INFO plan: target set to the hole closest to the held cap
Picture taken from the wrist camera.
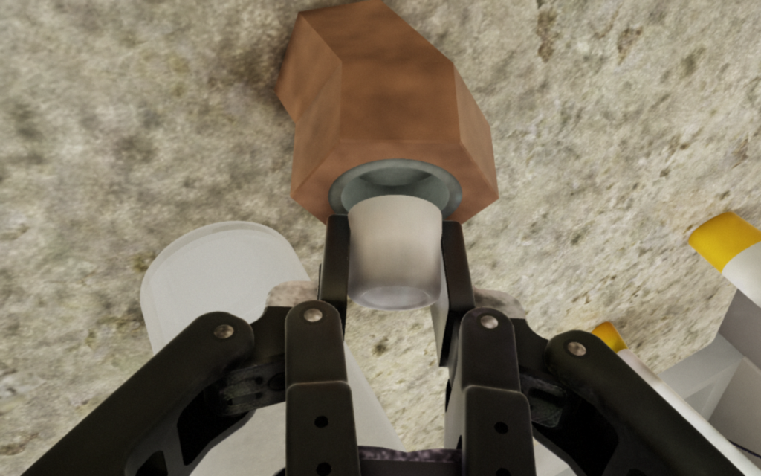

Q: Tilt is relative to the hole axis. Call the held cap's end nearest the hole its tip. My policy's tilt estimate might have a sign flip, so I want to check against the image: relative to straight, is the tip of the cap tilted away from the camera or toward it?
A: The tip is tilted toward the camera.
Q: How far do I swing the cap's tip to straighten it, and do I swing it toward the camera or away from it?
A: 5°, away from the camera
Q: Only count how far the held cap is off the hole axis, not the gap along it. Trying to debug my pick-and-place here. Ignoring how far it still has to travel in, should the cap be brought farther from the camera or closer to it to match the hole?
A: Closer
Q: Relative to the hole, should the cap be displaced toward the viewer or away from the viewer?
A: Toward the viewer
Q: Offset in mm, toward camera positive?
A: -4.9 mm
